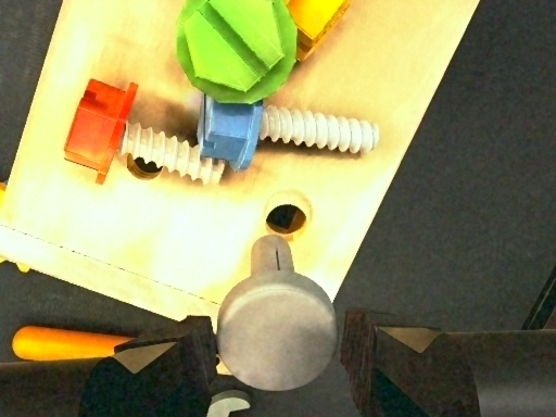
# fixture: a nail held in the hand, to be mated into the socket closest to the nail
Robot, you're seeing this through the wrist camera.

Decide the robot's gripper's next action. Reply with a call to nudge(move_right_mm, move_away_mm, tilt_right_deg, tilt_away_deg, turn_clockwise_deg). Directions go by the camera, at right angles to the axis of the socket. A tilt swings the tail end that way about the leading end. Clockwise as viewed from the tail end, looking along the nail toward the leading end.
nudge(6.6, -6.3, 0, -5, 0)
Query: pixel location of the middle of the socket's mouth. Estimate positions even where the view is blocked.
(286, 224)
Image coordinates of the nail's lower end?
(270, 252)
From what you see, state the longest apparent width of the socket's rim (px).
42 px
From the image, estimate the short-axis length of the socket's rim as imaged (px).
40 px
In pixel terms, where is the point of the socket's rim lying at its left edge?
(265, 226)
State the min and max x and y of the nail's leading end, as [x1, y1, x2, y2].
[250, 234, 290, 270]
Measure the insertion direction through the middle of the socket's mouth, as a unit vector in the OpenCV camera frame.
[-0.03, -0.28, 0.96]
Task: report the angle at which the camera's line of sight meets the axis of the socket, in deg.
18.3°
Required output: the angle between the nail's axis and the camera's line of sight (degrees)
25.5°
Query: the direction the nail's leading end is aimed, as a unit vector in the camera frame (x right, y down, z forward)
[-0.05, -0.36, 0.93]
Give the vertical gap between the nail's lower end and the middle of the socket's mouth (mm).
9.9 mm
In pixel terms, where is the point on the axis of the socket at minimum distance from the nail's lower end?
(287, 233)
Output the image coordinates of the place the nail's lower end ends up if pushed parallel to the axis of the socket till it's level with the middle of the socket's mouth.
(270, 242)
